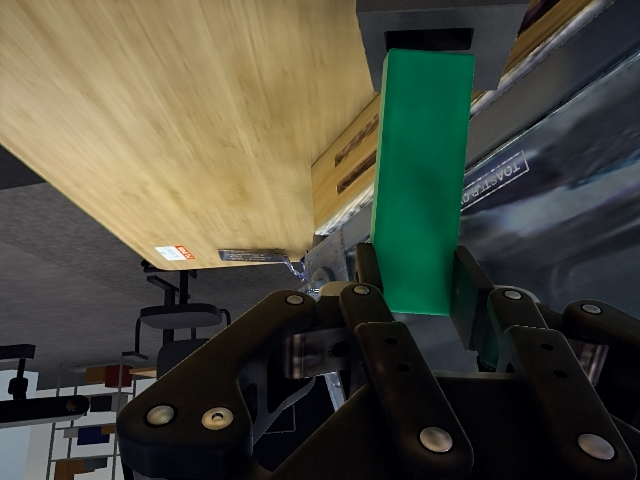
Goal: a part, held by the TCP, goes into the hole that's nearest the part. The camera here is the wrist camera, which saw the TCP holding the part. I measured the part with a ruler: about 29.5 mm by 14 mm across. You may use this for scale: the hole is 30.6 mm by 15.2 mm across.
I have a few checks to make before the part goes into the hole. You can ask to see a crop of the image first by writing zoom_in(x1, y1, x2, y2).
zoom_in(250, 0, 640, 390)
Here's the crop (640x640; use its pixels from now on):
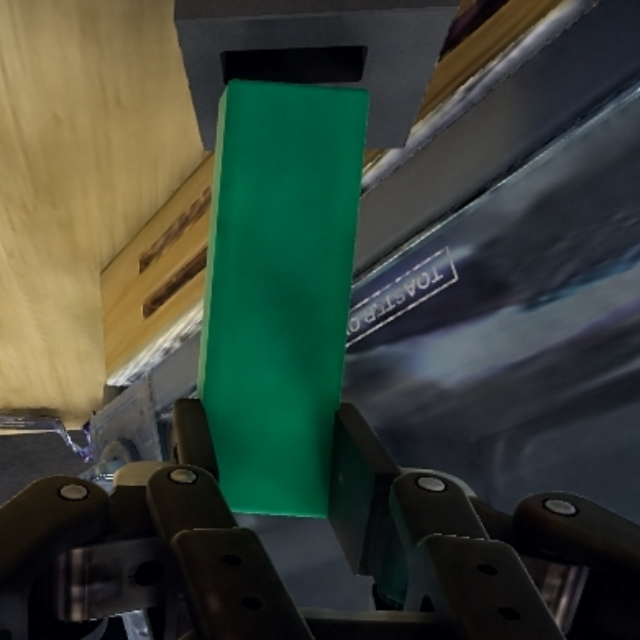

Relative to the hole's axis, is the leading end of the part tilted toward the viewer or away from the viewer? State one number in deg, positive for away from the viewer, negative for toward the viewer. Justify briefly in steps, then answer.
If it were straight, the part would be seen about 63° from end-on
It's seen about 73° from end-on
Its tail end leans 73 - 63 = 10° away from the viewer, so its leading end points toward the viewer
So: -10

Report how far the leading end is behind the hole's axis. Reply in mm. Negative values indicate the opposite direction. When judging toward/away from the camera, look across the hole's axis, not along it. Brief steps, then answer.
Leading end at (292, 92), hole at (292, 66)
Gap along the axis ≈ 7.8 mm
Pushed straight in, it lands at (294, 57)
Its miss has a component of 9.1 px toward the viewer
Scale that way ≈ 2.43 px/mm
Offset = 9.1 / 2.43 = 3.7 mm
So: -3.7

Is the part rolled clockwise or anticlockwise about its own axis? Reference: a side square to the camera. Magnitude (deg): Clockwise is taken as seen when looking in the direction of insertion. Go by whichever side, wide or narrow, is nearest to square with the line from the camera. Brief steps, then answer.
Across its leading end, its midline runs from (223, 87) to (360, 97)
Square to the camera, that would run from (222, 92) to (364, 93)
So it's rolled about 12° clockwise
So: 12 degrees clockwise

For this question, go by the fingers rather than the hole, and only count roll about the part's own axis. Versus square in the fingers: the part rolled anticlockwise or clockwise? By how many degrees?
2 degrees clockwise

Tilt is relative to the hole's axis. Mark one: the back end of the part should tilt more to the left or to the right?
right

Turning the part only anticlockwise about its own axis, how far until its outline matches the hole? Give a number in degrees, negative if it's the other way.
13
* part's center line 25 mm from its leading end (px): (282, 211)
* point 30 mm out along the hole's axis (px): (284, 199)
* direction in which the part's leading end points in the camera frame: [0.07, -0.99, -0.09]
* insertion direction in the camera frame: [0.08, -0.99, 0.09]
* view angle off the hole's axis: 61 degrees
